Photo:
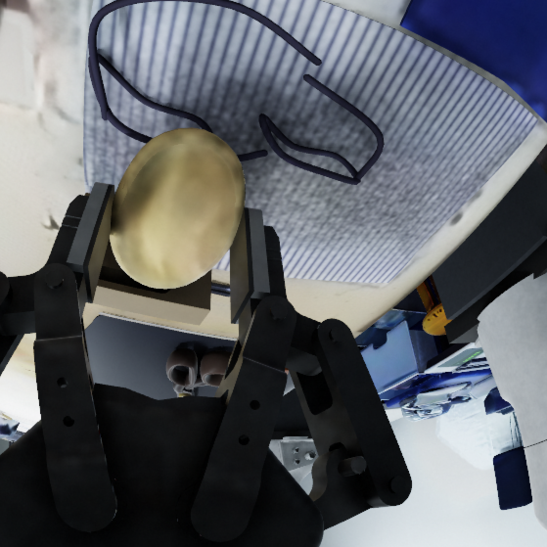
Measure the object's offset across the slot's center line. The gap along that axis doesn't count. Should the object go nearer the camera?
No
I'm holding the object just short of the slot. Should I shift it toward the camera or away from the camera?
I should shift it away from the camera.
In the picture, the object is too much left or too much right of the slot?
Too much right
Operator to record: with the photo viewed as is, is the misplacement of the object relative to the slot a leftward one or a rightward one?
Rightward
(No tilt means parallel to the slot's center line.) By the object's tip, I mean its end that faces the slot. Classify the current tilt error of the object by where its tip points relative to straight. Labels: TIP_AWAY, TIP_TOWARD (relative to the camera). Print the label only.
TIP_TOWARD
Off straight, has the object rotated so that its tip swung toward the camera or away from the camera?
Toward the camera
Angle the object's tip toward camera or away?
away
